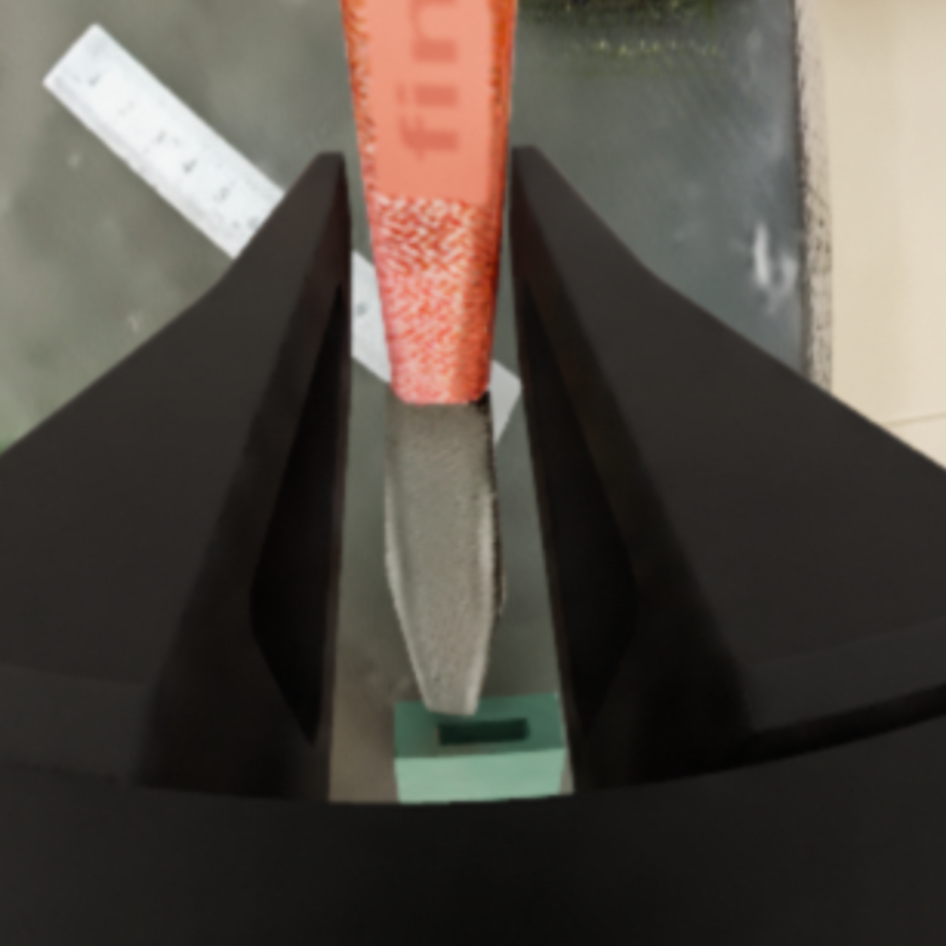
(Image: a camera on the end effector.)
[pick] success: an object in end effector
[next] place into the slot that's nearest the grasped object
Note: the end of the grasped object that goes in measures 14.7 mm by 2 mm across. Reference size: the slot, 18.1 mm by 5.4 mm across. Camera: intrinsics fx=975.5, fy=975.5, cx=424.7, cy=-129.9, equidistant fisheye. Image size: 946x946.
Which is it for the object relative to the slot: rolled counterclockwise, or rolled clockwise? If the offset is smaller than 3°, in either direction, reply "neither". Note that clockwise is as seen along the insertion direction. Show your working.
Across its leading end, its midline runs from [426, 708] to [474, 714]
Matched to the slot, that would run from [425, 712] to [474, 710]
So it's rolled about 13° clockwise
Answer: clockwise
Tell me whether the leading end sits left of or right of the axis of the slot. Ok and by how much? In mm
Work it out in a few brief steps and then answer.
Leading end at [450, 711], slot at [482, 732]
Gap along the axis ≈ 4.0 mm
Pushed straight in, it lands at [450, 720]
Its miss has a component of 32.3 px left
Scale that way ≈ 5.26 px/mm
Offset = 32.3 / 5.26 = 6.1 mm
Answer: 6.1 mm left
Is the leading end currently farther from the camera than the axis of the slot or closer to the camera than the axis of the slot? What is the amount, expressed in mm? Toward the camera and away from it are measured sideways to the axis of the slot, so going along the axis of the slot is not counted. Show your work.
Leading end at [450, 711], slot at [482, 732]
Gap along the axis ≈ 4.0 mm
Pushed straight in, it lands at [450, 720]
Its miss has a component of 12.3 px farther from the camera
Scale that way ≈ 4.04 px/mm
Offset = 12.3 / 4.04 = 3.0 mm
Answer: 3.0 mm farther
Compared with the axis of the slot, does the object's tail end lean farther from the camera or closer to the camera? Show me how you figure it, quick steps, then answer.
Leading end at [450, 711]
50 mm back along its center line: [446, 581]
If it were straight, that would be at [446, 566]
The difference has a component of 14.5 px closer to the camera
At about 4.63 px/mm, that's 14.5 / 4.63 = 3.1 mm
Its tail end leans asin(3.1 / 50) = 4° that way, so its leading end points farther from the camera
Answer: closer
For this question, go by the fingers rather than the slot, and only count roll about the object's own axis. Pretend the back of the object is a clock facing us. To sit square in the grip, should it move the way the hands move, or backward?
It should move backward, 12°.
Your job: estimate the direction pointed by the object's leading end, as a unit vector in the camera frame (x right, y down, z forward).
[0.03, 0.97, 0.25]
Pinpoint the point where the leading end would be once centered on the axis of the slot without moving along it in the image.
[483, 723]
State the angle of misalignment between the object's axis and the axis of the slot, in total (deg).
4
